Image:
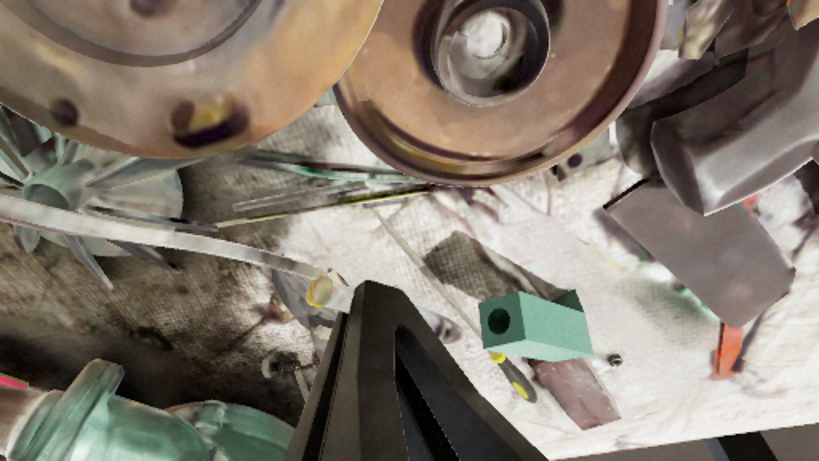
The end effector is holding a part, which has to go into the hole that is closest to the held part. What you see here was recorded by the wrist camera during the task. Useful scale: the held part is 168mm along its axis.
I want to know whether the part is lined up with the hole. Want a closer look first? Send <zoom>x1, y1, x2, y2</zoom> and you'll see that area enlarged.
<zoom>420, 251, 630, 461</zoom>
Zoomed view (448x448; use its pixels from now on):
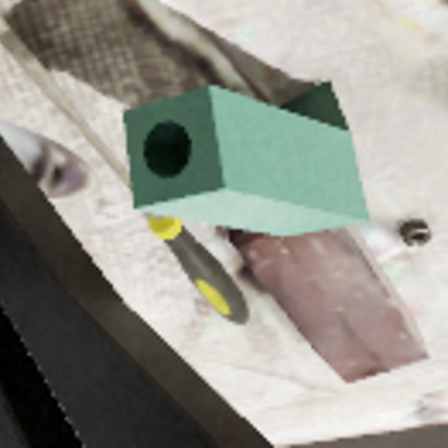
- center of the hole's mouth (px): [166, 149]
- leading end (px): [87, 181]
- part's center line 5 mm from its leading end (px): [63, 174]
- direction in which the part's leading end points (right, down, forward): [0.76, 0.34, 0.56]
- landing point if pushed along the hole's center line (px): [215, 207]
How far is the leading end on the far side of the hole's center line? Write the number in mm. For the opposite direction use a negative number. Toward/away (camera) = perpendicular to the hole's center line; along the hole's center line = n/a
-12.1
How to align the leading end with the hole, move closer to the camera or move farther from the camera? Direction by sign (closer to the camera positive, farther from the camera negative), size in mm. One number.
-12.1
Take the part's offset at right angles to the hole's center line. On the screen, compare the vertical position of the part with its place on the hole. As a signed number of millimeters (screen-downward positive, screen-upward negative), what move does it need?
-8.0 mm
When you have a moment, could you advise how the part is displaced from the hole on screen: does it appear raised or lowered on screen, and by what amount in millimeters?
Lowered, 8.0 mm
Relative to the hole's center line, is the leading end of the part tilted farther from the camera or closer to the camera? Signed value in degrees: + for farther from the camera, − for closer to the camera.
-6
